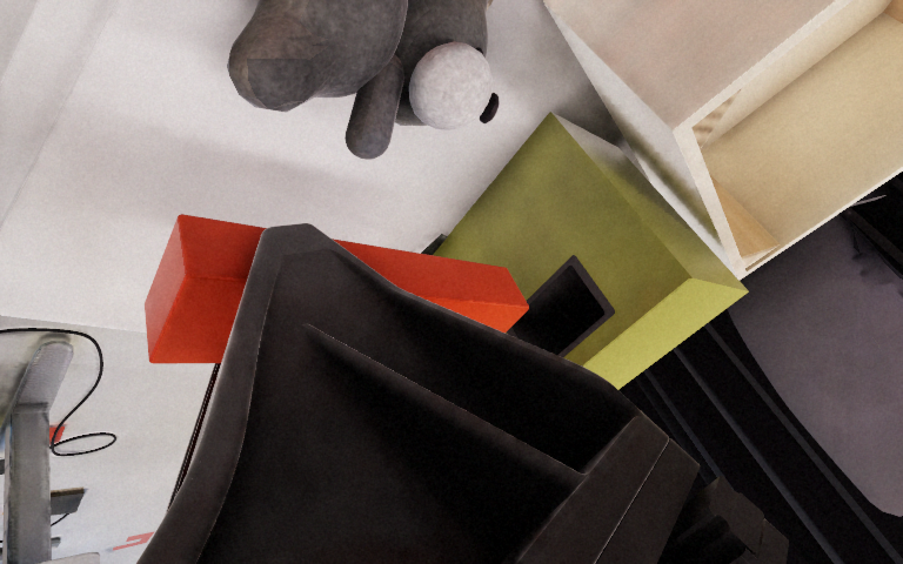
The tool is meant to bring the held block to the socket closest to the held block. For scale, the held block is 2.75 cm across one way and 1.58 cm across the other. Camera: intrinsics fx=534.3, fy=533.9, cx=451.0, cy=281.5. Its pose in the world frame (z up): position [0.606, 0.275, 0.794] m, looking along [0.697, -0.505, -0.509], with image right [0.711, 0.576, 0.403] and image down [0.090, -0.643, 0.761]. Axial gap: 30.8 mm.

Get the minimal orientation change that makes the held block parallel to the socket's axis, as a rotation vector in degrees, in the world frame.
[0, 2, -2]
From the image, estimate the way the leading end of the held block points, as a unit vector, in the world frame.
[1.00, 0.04, 0.04]
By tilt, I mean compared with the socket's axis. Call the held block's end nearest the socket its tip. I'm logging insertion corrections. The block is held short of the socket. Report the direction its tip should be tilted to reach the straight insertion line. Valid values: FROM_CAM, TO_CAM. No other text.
FROM_CAM
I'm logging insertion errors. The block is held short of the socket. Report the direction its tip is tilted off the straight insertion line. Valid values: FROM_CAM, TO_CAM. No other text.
TO_CAM
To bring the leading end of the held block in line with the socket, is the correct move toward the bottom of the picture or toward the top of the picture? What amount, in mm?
0 mm
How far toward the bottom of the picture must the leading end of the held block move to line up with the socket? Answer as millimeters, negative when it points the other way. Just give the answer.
0
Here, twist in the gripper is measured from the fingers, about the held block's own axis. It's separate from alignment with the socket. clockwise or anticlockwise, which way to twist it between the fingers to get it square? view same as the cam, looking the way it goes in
anticlockwise
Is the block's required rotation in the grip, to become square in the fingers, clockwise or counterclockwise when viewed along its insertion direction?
Counterclockwise
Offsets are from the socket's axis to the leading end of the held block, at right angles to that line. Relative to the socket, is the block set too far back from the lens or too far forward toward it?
Too far back from the lens, 2 mm.
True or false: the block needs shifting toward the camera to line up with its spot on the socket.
True
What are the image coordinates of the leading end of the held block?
(491, 315)
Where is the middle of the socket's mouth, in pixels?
(554, 318)
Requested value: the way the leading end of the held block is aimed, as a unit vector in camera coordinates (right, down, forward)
[0.75, 0.09, 0.65]
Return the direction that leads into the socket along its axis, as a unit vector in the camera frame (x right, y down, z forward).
[0.71, 0.09, 0.70]
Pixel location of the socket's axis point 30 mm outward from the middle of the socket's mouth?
(497, 314)
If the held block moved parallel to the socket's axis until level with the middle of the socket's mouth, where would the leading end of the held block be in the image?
(550, 319)
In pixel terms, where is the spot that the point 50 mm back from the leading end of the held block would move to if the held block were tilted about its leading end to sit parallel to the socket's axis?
(353, 306)
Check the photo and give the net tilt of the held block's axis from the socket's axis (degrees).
3°
